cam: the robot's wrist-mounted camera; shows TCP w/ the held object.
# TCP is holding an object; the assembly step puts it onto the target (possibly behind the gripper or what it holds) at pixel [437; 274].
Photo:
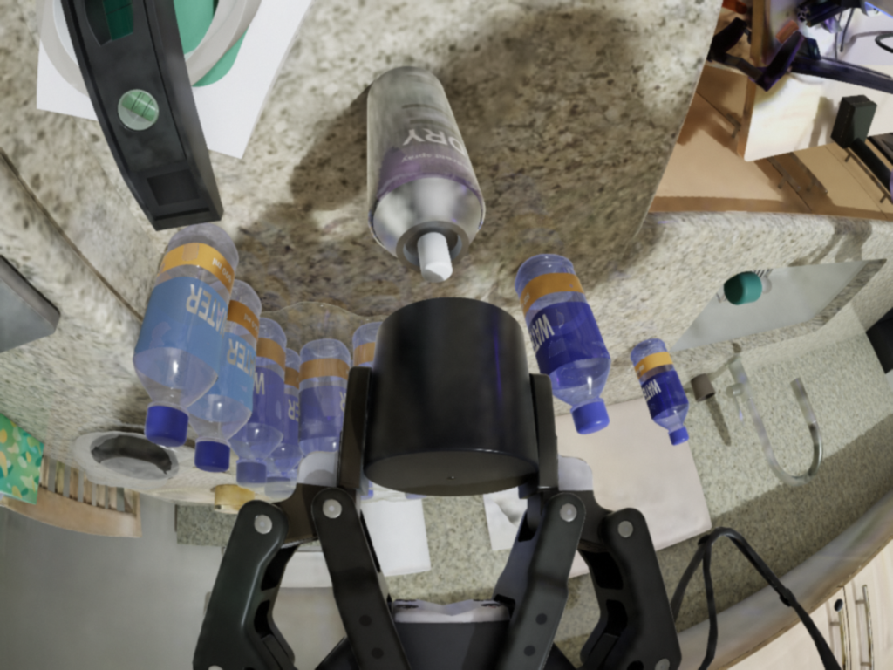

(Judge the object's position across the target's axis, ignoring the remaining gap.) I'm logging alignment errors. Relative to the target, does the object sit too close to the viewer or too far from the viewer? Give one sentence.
It sits too far from the viewer.

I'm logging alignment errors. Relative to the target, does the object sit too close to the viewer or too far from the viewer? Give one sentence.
It sits too far from the viewer.

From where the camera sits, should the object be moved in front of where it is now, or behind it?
in front

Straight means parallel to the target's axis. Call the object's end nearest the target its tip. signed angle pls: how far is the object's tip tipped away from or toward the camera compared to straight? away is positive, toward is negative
+5°

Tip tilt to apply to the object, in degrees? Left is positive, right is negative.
+8°

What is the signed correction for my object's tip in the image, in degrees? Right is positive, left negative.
-8°

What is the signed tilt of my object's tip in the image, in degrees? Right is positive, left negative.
8°
